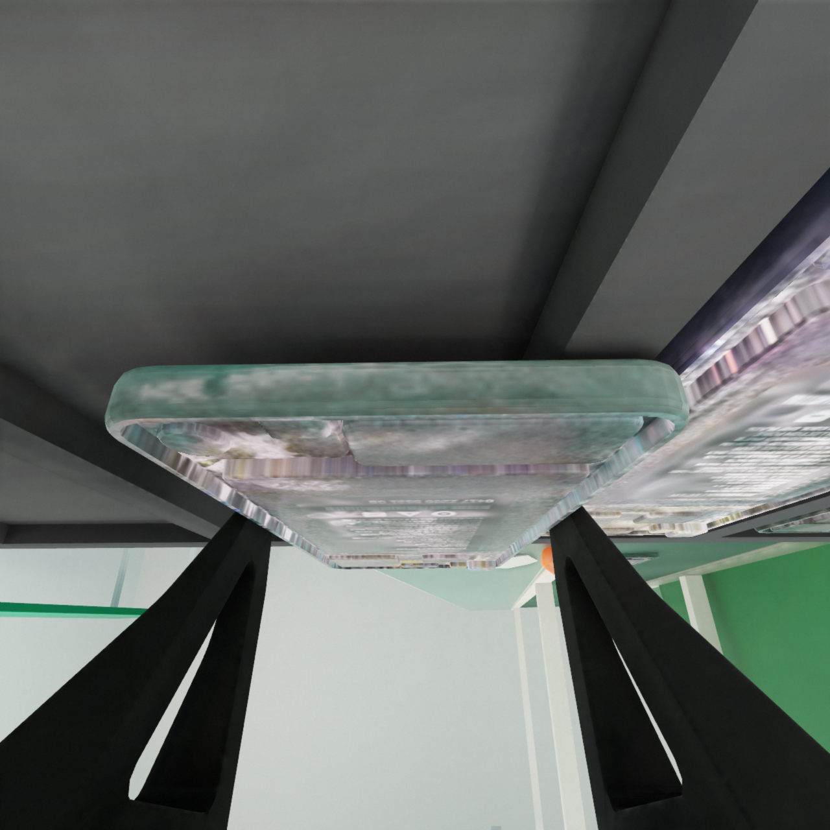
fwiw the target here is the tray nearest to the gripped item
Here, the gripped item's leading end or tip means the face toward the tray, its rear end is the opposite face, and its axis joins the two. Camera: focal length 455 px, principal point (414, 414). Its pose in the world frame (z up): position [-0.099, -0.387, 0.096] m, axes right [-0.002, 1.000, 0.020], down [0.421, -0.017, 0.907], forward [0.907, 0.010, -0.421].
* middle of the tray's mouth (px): (308, 472)
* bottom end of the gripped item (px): (410, 510)
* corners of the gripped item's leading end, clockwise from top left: (89, 361), (702, 353), (497, 550), (332, 552)
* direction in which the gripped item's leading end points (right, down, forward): [-0.01, -0.91, 0.42]
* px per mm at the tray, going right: 4.5
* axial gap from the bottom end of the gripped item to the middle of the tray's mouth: 2 mm
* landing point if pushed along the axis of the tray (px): (410, 503)
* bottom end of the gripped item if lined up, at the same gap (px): (307, 480)
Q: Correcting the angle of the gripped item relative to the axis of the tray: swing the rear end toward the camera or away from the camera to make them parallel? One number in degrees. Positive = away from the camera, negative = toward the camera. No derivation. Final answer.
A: 0
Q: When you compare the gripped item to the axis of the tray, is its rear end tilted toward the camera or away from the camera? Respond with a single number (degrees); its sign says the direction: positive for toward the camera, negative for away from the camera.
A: 0
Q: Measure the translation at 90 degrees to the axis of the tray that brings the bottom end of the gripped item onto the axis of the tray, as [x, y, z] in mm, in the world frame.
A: [-30.9, -23.1, 0.0]
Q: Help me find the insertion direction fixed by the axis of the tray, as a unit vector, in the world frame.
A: [0.00, 0.00, -1.00]
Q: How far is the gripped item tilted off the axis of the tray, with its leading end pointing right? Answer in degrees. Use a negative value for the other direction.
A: 1
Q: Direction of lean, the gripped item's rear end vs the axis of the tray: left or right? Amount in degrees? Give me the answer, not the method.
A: 1° left
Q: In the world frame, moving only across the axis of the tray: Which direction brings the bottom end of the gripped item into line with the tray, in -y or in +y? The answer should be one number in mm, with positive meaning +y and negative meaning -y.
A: -23
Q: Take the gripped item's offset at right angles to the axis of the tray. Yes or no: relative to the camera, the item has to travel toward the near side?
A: Yes
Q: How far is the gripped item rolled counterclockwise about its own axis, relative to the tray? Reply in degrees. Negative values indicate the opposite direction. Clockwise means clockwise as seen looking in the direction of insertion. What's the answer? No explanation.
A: 1
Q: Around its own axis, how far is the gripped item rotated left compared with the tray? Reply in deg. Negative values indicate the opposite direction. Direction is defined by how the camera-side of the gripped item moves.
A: 1
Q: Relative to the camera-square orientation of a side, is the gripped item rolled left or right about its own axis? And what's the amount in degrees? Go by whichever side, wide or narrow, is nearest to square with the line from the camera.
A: 1° left
